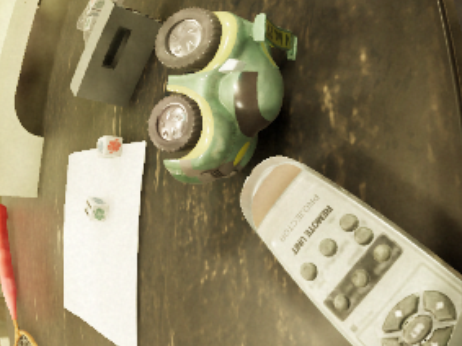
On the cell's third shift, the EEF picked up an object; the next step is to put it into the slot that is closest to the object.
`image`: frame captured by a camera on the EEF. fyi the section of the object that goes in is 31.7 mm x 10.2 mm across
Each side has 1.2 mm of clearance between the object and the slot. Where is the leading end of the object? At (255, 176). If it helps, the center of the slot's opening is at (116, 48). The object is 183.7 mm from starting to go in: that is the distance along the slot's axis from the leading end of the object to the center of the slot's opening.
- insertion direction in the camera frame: [-0.64, -0.58, 0.50]
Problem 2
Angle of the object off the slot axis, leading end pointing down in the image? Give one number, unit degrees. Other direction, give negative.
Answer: -7
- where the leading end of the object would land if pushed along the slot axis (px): (119, 51)
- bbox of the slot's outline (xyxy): [100, 25, 132, 70]
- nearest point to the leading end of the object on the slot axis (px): (252, 171)
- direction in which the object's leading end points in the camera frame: [-0.70, -0.61, 0.37]
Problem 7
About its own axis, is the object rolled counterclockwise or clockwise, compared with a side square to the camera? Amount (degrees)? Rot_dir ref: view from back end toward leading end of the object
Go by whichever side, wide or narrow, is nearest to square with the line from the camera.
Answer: counterclockwise, 13°
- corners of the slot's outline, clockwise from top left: (118, 25), (132, 30), (114, 70), (100, 66)
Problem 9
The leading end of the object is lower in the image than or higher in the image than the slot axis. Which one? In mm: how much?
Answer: lower, 3.4 mm
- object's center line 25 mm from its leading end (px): (294, 211)
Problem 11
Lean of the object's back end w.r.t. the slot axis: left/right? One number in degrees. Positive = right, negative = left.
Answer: 4
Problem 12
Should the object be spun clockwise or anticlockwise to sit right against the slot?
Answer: anticlockwise
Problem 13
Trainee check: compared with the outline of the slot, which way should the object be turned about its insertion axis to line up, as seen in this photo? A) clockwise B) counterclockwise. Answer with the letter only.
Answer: B
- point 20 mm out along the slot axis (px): (124, 55)
